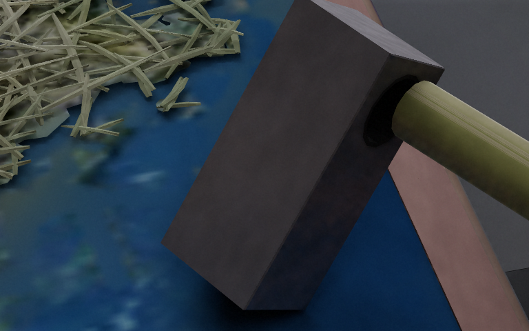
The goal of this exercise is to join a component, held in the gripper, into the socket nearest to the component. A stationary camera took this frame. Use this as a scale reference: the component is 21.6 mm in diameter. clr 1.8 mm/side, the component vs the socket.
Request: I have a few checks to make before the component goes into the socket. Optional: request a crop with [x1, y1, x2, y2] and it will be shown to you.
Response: [279, 0, 529, 250]
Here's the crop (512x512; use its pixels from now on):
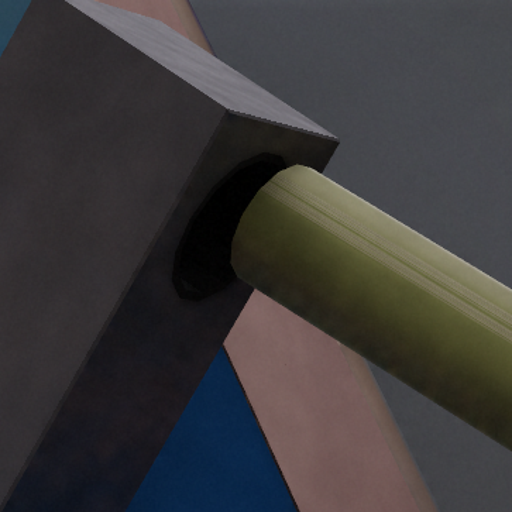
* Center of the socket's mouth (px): (231,227)
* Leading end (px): (274,222)
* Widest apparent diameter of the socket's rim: 153 px
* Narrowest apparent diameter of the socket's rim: 67 px
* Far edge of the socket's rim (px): (258,246)
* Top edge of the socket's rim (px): (274,163)
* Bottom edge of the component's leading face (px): (238,278)
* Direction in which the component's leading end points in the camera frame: [-0.70, -0.48, 0.52]
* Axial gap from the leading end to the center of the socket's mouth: 3.9 mm
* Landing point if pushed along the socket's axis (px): (256,210)
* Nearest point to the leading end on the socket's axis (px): (248,239)
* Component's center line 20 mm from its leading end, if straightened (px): (366,285)

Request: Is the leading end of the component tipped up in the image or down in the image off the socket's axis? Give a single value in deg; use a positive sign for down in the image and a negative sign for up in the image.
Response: 2.2

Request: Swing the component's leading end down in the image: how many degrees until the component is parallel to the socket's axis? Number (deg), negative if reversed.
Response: -2.2

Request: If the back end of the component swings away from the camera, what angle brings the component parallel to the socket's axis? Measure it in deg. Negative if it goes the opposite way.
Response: 2.8

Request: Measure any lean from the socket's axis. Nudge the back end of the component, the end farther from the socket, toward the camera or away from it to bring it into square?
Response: Away from it

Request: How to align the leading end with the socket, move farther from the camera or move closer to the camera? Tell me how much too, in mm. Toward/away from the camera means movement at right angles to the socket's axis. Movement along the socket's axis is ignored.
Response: 4.4 mm closer

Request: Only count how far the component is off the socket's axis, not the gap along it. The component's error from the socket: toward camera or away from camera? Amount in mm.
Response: Away from camera, 4.4 mm.

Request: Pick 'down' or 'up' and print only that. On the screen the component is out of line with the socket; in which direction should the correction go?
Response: down

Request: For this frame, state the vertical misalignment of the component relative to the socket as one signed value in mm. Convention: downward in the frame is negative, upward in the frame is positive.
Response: +4.6 mm
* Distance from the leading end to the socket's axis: 6.4 mm
